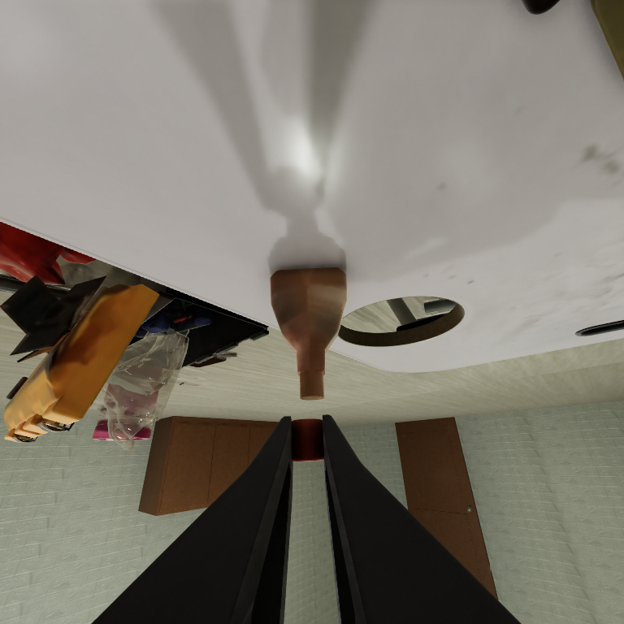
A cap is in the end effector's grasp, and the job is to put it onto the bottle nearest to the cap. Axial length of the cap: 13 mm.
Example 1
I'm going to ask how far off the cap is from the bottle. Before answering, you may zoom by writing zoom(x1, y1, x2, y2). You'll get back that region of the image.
zoom(270, 370, 370, 470)
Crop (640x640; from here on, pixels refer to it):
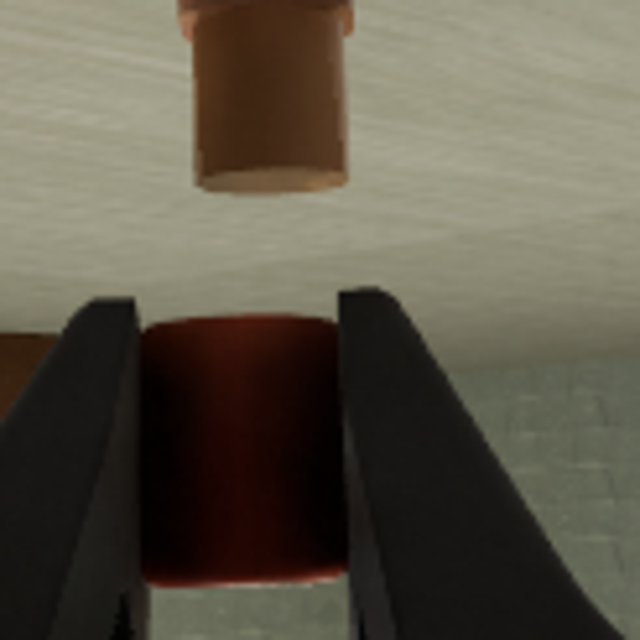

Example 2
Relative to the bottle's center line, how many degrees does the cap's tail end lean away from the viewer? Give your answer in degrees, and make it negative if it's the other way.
0

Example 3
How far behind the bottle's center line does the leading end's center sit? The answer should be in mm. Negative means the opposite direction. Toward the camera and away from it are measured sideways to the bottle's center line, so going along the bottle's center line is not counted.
+2

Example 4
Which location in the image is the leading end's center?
[238, 324]

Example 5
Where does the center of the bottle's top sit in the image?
[272, 182]

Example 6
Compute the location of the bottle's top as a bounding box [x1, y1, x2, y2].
[194, 168, 351, 195]

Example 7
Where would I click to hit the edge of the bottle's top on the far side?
[272, 195]

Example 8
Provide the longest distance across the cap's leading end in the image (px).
217

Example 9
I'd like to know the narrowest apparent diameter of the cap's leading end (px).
24

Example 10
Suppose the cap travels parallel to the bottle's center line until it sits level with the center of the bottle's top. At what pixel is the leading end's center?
[235, 188]

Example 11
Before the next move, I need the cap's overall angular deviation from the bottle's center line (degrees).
0
